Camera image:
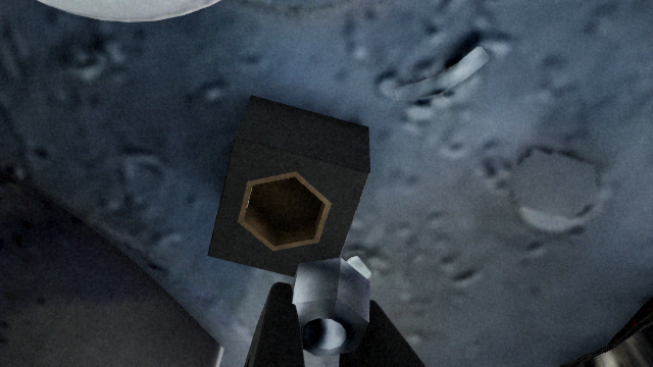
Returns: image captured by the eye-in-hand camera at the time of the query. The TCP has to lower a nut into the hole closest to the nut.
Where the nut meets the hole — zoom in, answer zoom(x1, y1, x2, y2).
zoom(160, 87, 440, 367)
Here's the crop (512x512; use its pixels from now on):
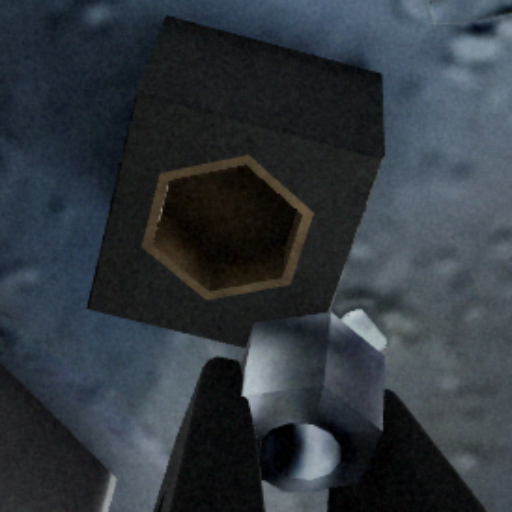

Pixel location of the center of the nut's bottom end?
(309, 366)

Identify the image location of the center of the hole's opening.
(226, 230)

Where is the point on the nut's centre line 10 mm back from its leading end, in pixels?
(302, 434)

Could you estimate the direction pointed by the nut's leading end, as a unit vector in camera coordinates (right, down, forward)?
[0.08, -0.57, 0.82]

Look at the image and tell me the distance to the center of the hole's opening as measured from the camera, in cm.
14.2 cm

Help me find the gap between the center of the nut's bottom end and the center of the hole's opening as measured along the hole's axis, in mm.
15.1 mm

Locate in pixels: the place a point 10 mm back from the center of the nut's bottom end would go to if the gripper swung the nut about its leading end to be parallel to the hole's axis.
(306, 426)

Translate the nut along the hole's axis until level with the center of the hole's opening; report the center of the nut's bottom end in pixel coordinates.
(314, 289)

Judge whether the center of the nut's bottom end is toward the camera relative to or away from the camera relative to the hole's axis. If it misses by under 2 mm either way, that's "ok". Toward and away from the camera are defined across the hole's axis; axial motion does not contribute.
Away

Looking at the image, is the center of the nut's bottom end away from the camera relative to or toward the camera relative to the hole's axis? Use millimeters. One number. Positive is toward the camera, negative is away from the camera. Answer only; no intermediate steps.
-6.9

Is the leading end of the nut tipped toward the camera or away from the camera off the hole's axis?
Toward

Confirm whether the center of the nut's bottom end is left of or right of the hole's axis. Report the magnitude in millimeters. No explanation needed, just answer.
Right, 11.3 mm

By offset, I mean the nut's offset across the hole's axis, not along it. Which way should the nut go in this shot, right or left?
It should go left.

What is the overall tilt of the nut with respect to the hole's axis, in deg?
6.6°
